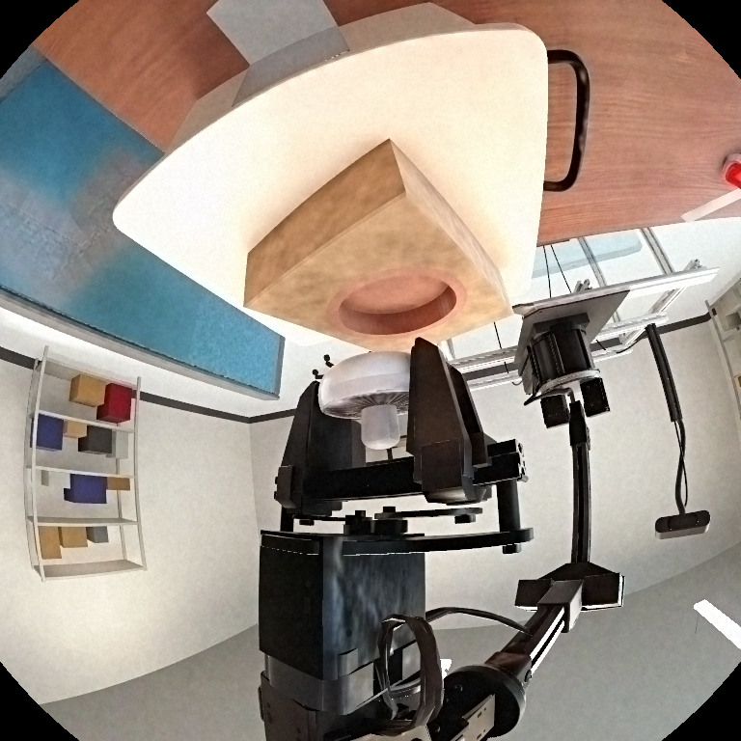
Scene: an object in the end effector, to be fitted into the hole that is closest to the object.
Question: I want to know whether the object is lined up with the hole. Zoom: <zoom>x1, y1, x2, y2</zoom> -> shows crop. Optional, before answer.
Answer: <zoom>270, 190, 550, 470</zoom>
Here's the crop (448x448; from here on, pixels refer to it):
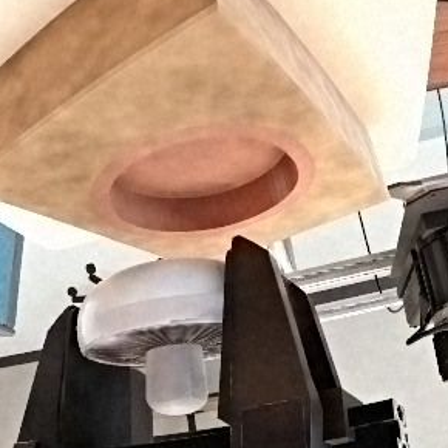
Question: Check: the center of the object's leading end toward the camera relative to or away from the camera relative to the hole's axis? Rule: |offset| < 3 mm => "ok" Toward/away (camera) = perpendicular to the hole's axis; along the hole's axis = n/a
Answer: away
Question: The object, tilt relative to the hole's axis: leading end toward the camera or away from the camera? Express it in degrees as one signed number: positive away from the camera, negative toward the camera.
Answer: 1
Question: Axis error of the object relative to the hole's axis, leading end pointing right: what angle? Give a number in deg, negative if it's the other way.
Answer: 0
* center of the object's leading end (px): [169, 280]
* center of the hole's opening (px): [205, 191]
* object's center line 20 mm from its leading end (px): [179, 359]
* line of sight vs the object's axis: 70°
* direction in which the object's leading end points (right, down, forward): [-0.11, -0.94, 0.33]
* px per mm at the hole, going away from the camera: 1.9
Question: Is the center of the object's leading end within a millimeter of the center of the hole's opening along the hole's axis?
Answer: no
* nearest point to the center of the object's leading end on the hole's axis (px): [217, 263]
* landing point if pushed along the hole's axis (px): [160, 210]
